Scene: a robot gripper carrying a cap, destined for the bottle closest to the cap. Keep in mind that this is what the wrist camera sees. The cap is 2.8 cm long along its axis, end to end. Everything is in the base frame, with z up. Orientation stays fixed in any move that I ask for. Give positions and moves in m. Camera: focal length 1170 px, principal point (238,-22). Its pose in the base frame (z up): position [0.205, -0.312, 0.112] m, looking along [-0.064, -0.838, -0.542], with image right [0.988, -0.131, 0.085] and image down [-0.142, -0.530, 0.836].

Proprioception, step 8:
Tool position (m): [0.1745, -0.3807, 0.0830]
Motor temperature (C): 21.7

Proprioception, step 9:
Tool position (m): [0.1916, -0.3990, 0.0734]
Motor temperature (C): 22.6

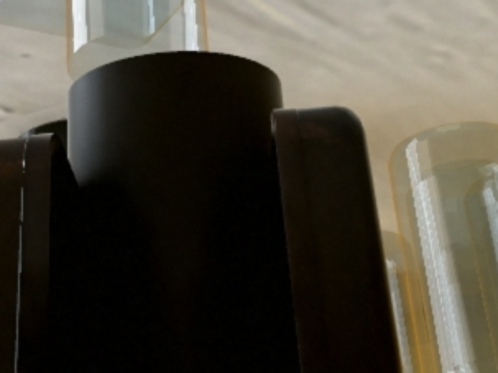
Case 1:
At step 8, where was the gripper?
[0.1745, -0.3807, 0.0830]
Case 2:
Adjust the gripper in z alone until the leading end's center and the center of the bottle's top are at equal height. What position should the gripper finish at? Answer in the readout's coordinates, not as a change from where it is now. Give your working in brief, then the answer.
Now at [0.1916, -0.3990, 0.0734]
Move by [0.0000, 0.0000, -0.0013]
x: 0.1916 + 0.0000 = 0.1916
y: -0.3990 + 0.0000 = -0.3990
z: 0.0734 - 0.0013 = 0.0721
Answer: [0.1916, -0.3990, 0.0721]
